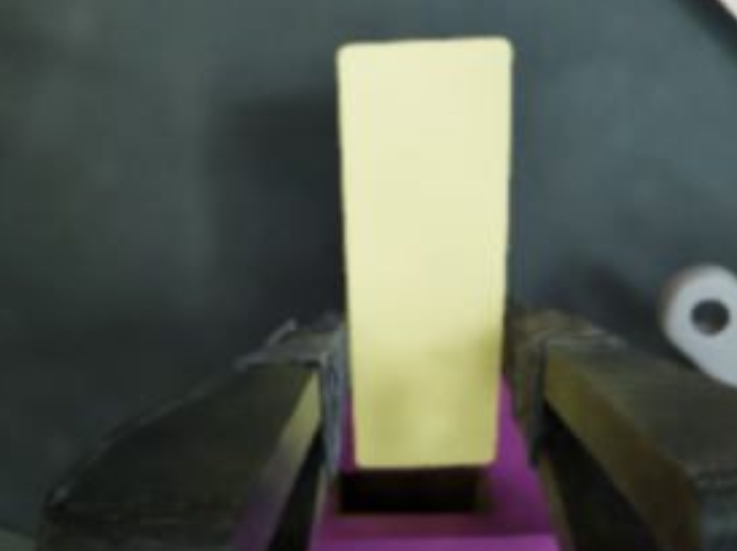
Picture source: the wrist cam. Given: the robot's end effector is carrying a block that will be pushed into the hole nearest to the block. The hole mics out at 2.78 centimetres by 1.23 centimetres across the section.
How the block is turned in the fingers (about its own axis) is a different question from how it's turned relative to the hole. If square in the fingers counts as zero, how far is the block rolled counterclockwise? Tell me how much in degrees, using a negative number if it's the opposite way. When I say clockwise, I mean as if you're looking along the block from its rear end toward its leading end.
-1
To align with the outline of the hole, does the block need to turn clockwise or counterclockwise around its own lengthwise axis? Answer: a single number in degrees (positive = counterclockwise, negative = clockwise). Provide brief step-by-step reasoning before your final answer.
Across its leading end, its midline runs from (356,455) to (491,451)
Matched to the hole, that would run from (356,456) to (491,450)
So it's rolled about 2° clockwise
Final answer: 2
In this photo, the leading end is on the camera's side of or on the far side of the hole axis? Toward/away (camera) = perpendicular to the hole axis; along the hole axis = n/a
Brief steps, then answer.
Leading end at (424,453), hole at (411,492)
Gap along the axis ≈ 8.7 mm
Pushed straight in, it lands at (421,487)
Its miss has a component of 5.5 px away from the camera
Scale that way ≈ 3.41 px/mm
Offset = 5.5 / 3.41 = 1.6 mm
Final answer: far side
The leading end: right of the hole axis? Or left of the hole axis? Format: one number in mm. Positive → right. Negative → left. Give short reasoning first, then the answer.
Leading end at (424,453), hole at (411,492)
Gap along the axis ≈ 8.7 mm
Pushed straight in, it lands at (421,487)
Its miss has a component of 10.2 px right
Scale that way ≈ 5.13 px/mm
Offset = 10.2 / 5.13 = 2.0 mm
Final answer: 2.0
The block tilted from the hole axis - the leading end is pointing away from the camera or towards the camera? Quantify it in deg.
towards, 5°
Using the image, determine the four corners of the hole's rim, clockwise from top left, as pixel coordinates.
(339,471), (477,470), (486,512), (339,514)
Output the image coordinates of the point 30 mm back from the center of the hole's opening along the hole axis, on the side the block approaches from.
(419,365)
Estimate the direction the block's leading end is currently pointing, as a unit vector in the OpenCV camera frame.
[0.03, 0.94, 0.34]
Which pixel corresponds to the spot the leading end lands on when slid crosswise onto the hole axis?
(413,458)
